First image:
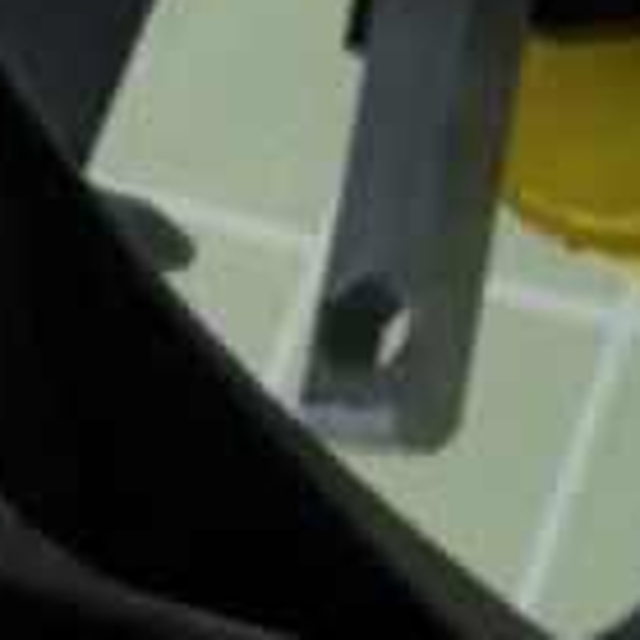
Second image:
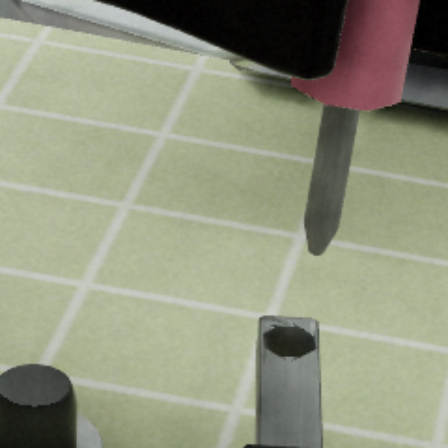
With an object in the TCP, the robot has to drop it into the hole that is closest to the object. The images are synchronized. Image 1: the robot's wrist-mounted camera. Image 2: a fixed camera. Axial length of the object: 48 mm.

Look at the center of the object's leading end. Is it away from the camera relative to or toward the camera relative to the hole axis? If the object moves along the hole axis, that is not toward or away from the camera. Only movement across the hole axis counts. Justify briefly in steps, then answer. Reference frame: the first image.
The first image: leading end at (186, 254), hole at (363, 323)
The second image: leading end at (315, 253), hole at (289, 341)
Let g be the gap along the axis, d the offset away from the first image's camera, and s the offset downward in the first image
s ≈ 0.6 mm
In the first image it looks 12.2 mm out along the axis: 0.65 g + 0.76 d = 12.2
In the second image it looks 12.9 mm out along the axis: 0.82 g - 0.15 d + 0.55 s = 12.9
Solving: g = 15.8 mm, d = 2.5 mm
=> away
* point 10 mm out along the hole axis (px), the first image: (271, 283)
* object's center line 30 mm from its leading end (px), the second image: (349, 59)
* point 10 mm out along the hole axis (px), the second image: (294, 285)
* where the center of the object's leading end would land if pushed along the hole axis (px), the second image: (306, 343)
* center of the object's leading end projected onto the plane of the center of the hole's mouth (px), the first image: (335, 320)
